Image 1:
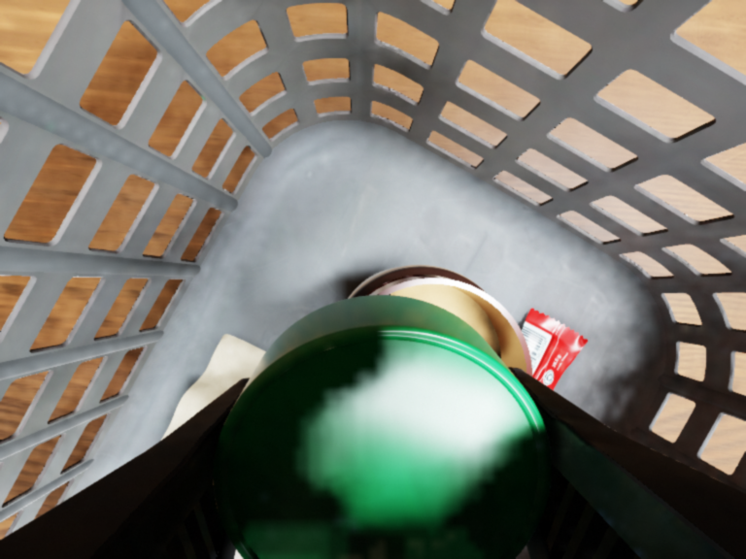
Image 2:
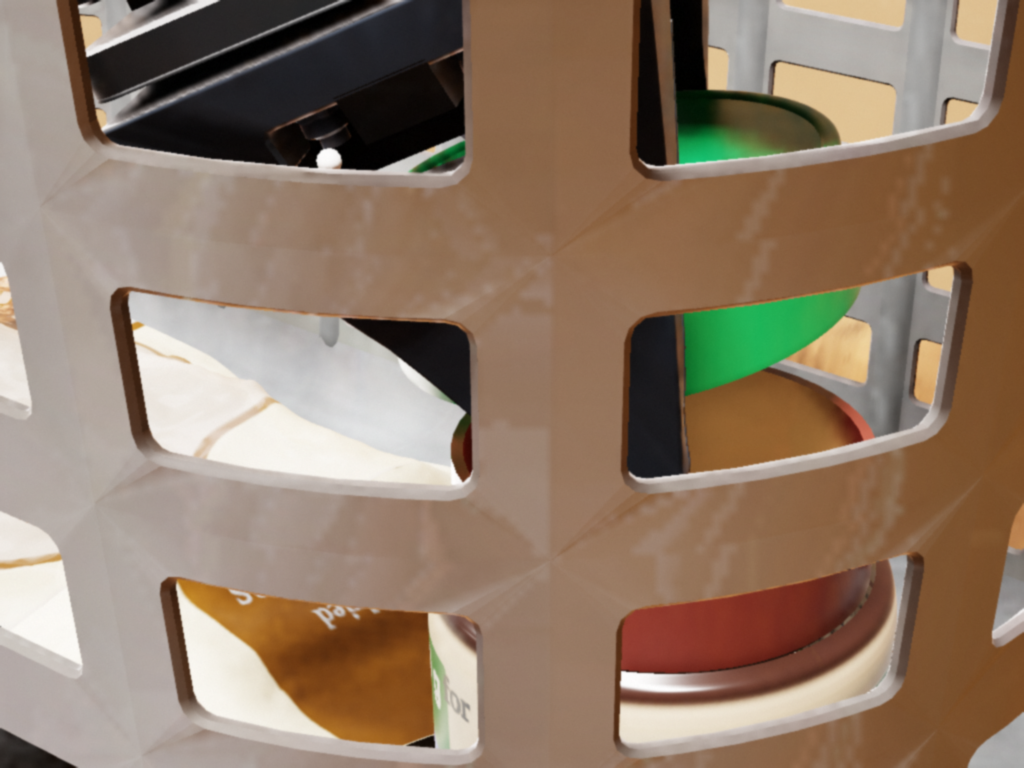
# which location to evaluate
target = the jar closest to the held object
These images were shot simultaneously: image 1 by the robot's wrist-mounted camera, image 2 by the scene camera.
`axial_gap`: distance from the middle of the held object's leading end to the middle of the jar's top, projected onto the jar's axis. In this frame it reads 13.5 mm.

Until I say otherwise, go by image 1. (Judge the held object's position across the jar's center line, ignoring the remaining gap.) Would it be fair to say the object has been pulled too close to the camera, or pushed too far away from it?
pushed

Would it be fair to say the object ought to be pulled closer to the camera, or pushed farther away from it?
pulled

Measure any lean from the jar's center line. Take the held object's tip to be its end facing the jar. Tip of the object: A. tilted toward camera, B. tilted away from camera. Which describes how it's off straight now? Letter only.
A

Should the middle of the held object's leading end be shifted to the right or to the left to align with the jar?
Right

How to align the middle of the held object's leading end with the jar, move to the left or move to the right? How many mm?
Right, 17.1 mm
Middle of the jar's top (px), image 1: (432, 379)
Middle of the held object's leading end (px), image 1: (379, 423)
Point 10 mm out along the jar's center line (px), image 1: (439, 391)
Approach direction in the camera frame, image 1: [-0.02, -0.03, 1.00]
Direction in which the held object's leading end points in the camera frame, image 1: [-0.03, -0.21, 0.98]
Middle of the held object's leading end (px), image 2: (627, 305)
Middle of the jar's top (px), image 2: (663, 443)
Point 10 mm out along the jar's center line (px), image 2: (663, 378)
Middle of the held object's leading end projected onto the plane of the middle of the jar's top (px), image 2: (626, 390)
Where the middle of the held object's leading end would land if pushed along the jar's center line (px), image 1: (378, 402)

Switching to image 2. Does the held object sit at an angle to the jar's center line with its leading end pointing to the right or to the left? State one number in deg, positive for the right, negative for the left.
10

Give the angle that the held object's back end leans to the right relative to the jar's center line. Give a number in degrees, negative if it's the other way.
-10

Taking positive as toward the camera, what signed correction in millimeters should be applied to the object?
+16.4 mm

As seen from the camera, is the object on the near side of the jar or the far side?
far
